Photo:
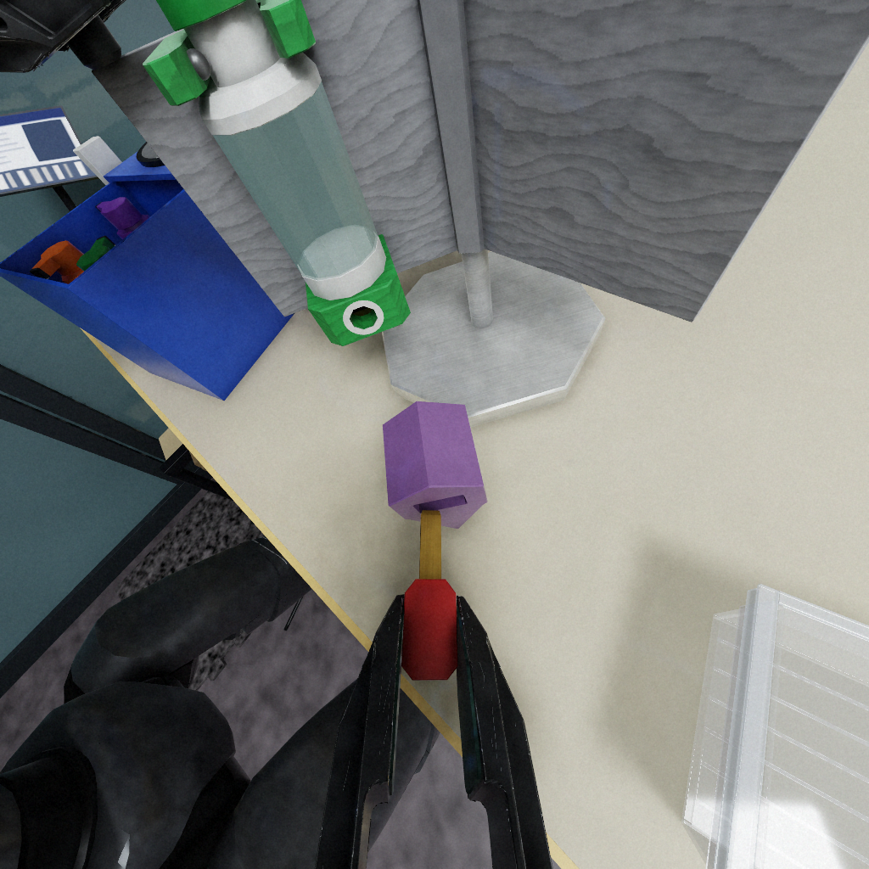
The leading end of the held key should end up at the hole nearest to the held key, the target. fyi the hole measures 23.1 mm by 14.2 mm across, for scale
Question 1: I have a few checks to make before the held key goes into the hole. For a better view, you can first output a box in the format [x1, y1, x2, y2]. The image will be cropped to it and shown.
[260, 480, 510, 730]
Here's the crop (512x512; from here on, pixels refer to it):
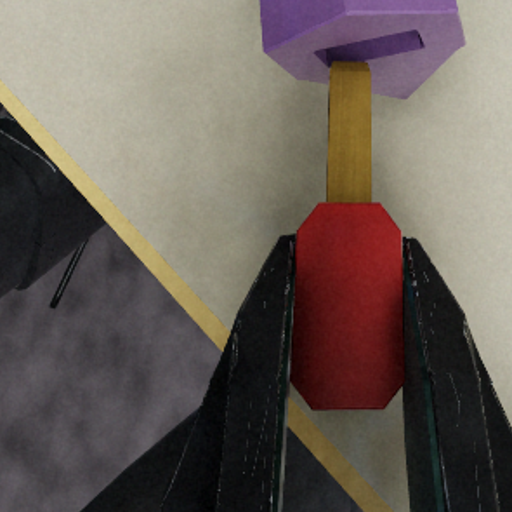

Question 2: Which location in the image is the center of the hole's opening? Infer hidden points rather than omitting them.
(370, 49)

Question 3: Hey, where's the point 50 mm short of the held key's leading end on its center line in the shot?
(347, 334)

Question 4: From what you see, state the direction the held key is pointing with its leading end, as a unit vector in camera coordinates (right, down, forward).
[0.00, -0.87, 0.50]

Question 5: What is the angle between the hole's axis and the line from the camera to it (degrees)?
72°

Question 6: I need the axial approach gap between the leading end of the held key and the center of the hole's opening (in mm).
2.2 mm

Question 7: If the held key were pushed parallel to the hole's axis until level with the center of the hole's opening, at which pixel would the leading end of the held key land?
(348, 52)

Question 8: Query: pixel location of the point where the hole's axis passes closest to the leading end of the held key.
(372, 59)

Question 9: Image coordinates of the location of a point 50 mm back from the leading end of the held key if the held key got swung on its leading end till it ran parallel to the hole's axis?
(387, 331)

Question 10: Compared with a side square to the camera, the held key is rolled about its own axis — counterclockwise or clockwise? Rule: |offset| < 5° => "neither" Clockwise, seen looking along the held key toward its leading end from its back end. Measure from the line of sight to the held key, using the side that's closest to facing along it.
neither

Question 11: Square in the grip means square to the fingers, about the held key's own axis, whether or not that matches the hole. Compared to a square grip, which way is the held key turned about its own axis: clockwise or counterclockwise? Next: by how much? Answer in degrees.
Counterclockwise, 1°

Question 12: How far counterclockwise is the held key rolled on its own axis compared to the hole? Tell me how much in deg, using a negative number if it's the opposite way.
-16
